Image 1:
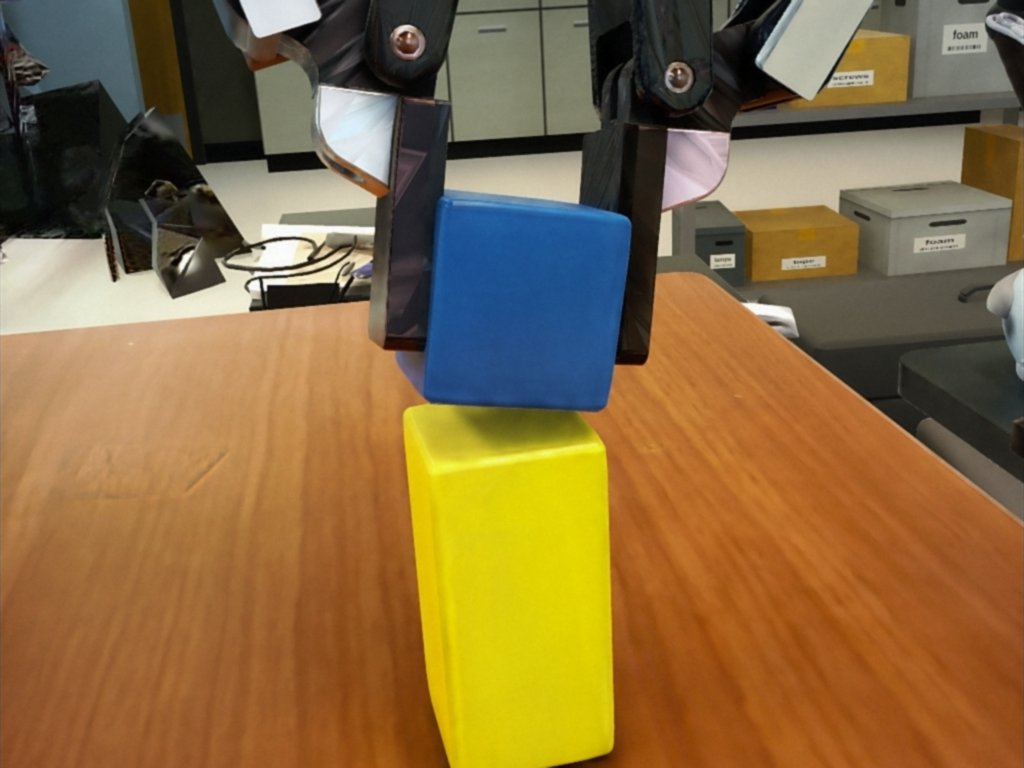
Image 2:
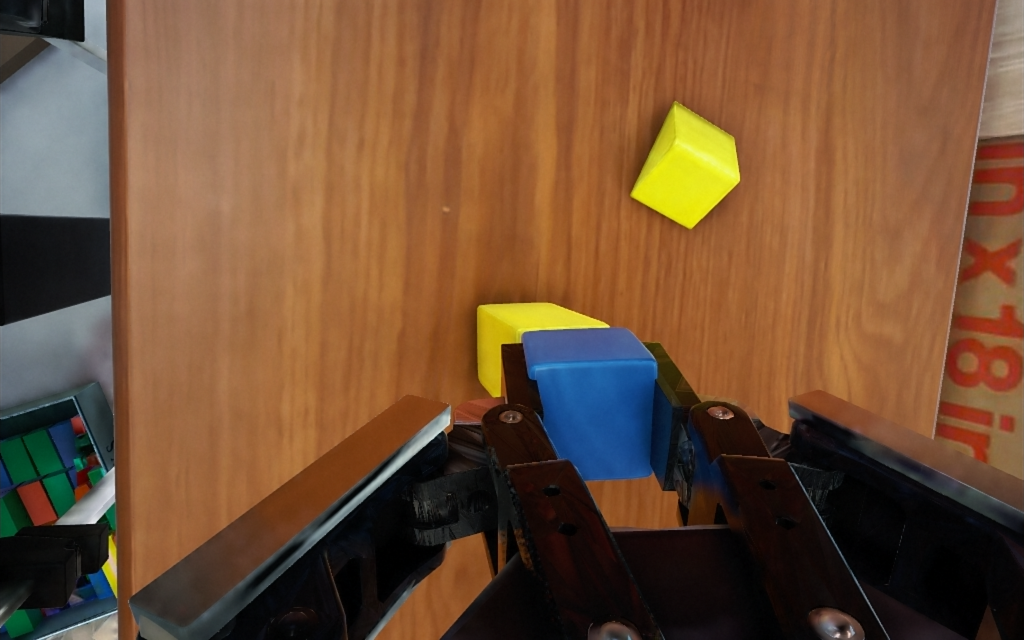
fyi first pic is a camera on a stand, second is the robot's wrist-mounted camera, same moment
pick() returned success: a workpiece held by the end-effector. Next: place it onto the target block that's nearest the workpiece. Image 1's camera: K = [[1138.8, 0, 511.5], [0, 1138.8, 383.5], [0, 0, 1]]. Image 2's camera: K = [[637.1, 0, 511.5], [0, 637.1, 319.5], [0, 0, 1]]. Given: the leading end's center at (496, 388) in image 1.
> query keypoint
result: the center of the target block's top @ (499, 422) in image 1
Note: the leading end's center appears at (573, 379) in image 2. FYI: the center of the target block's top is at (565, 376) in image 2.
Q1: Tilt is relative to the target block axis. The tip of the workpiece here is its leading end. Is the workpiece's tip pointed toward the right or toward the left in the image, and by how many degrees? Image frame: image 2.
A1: Toward the right, 11°
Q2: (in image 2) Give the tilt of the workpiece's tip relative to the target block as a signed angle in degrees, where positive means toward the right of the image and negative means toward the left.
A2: +11°
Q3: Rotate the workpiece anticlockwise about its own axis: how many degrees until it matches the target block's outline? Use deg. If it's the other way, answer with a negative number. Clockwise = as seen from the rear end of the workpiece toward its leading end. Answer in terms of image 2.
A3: -1
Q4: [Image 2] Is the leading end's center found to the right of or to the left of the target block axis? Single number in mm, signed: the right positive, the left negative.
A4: 0.2
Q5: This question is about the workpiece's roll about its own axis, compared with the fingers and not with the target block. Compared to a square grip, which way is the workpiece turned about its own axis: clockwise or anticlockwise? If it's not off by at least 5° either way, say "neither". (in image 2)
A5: neither
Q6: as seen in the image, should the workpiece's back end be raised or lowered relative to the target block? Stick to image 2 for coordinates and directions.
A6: it should be raised.
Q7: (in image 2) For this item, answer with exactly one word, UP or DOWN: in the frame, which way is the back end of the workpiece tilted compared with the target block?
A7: DOWN
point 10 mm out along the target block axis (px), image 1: (495, 365)
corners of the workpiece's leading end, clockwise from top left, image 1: (391, 363), (556, 373), (612, 415), (422, 406)
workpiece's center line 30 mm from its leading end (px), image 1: (516, 205)
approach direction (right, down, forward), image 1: [0.05, 0.94, 0.34]
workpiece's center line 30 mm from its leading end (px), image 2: (592, 422)
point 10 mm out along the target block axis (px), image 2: (577, 384)
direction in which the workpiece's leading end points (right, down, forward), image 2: [-0.05, -0.24, 0.97]
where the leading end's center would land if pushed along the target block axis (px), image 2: (566, 374)
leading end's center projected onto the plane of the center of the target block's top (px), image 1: (498, 423)
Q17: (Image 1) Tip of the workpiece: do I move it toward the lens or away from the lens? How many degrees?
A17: Away from the lens, 8°
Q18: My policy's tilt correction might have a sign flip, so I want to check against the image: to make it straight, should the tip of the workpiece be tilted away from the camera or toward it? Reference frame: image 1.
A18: The tip should be tilted away from the camera.
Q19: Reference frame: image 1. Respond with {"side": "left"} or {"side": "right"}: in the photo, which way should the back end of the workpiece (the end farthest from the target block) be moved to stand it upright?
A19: {"side": "left"}
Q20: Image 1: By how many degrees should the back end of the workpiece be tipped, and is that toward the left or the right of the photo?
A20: 10°, toward the left.
